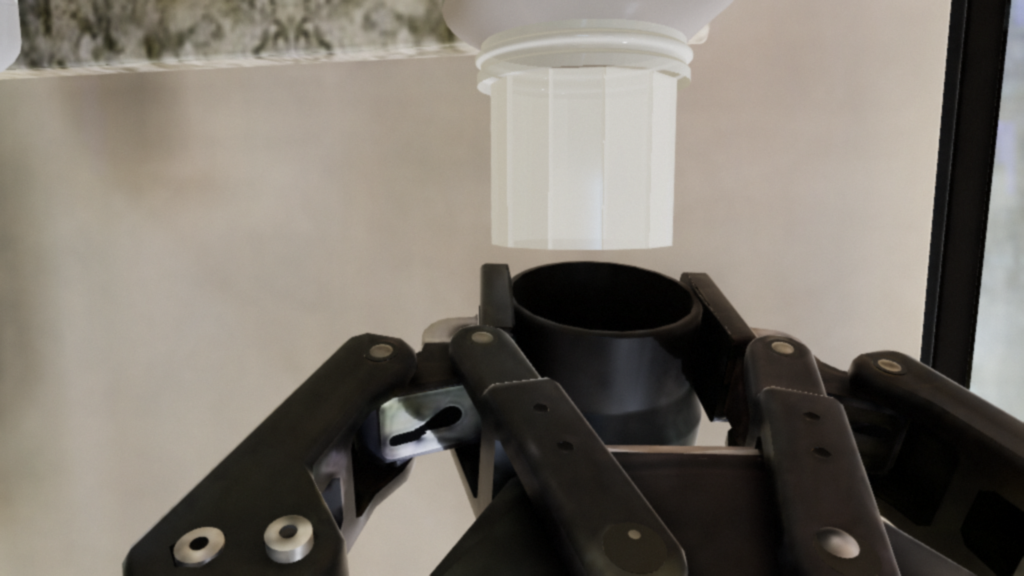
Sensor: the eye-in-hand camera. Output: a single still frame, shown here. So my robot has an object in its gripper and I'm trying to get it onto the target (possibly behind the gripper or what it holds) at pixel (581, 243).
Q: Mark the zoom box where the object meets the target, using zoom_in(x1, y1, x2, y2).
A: zoom_in(460, 110, 890, 540)
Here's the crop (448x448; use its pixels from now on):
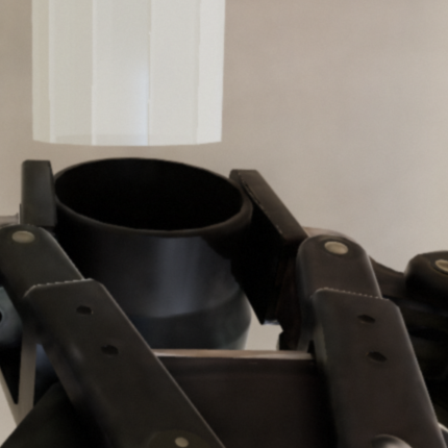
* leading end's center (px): [147, 189]
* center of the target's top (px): [126, 139]
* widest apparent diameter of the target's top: 187 px
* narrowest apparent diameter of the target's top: 12 px
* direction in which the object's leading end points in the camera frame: [0.02, -0.93, -0.37]
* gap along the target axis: 11.6 mm
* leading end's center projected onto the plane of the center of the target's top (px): [148, 138]
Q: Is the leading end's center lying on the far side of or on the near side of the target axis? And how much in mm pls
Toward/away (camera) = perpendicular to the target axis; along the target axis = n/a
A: Can't tell exactly from this view: probably between 1.0 mm to the near side and 14.0 mm to the far side. A closer look or another angle would help.
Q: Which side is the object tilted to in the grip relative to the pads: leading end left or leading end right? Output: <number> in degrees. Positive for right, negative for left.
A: -1
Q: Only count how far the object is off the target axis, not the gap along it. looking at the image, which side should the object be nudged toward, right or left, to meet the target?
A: left
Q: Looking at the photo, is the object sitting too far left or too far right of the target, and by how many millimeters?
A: Too far right, 4.8 mm
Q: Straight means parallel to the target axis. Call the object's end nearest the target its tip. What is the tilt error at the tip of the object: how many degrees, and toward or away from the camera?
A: 14° toward the camera
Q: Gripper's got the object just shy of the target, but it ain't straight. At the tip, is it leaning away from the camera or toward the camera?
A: Toward
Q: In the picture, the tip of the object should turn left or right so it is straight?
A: left
